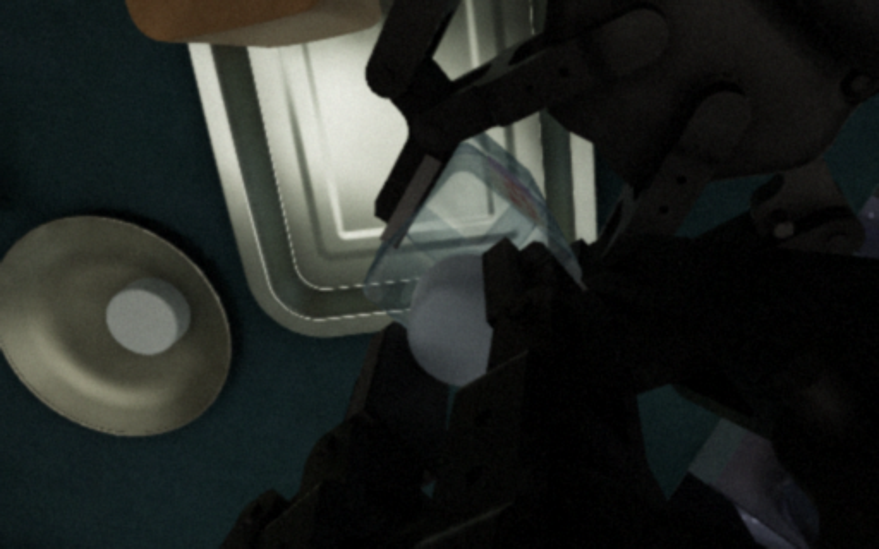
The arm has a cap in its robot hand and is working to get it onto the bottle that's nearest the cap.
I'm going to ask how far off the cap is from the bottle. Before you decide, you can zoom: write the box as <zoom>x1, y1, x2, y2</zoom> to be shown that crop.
<zoom>300, 160, 560, 420</zoom>
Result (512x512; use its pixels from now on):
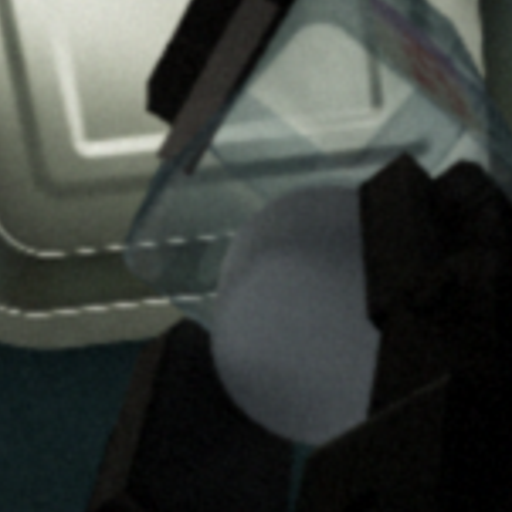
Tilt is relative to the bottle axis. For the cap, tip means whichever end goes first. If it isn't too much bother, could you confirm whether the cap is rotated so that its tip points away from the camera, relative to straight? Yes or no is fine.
No
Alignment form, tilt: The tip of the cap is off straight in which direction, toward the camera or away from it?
The tip is off straight by 3° toward the camera.
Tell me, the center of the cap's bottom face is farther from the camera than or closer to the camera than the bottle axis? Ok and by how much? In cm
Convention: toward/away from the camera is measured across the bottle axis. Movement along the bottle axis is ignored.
closer, 0.01 cm
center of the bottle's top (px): (334, 254)
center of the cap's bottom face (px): (332, 289)
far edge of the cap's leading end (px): (332, 387)
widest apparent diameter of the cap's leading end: 228 px
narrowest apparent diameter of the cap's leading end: 202 px
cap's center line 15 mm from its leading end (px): (331, 345)
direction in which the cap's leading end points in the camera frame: [0.05, -0.39, 0.92]
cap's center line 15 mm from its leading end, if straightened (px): (332, 338)
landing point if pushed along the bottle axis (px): (333, 254)
